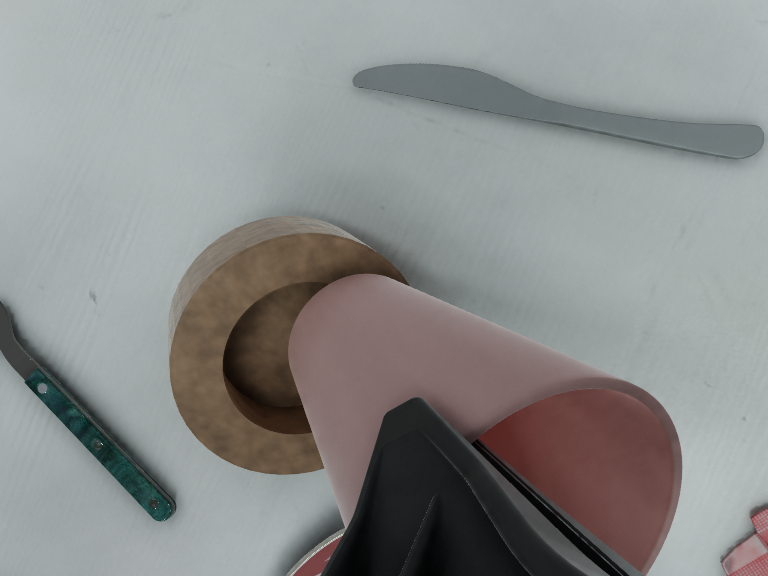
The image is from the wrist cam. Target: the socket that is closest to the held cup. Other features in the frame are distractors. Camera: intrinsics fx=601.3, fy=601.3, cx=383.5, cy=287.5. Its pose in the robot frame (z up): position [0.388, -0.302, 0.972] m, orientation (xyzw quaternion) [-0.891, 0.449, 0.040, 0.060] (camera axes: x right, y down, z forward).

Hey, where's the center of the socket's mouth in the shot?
(306, 360)
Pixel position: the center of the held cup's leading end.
(357, 341)
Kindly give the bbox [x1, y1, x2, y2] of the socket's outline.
[222, 281, 383, 434]
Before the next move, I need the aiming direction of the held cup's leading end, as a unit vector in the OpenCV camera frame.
[-0.40, -0.31, 0.87]
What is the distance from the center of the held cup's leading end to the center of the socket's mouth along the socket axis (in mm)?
4
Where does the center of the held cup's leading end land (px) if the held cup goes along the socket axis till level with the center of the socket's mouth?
(354, 337)
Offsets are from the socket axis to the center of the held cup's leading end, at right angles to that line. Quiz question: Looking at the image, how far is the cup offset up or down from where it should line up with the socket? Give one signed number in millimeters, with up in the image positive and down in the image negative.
+7 mm
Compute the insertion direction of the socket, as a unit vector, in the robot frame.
[0.00, 0.56, -0.83]
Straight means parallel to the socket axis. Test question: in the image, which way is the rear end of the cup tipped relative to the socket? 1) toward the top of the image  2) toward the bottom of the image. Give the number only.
2
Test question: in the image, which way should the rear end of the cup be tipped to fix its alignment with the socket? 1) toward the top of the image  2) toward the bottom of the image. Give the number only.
1
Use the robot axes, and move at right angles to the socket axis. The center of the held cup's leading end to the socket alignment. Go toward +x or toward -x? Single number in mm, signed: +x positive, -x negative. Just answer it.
-19
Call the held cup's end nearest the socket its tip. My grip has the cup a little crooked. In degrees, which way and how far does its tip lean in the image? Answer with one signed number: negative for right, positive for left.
3°
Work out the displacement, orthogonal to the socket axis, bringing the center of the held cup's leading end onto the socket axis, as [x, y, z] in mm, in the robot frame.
[-19.1, 9.7, 6.6]
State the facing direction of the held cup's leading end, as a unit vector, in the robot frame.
[0.00, 0.62, -0.79]
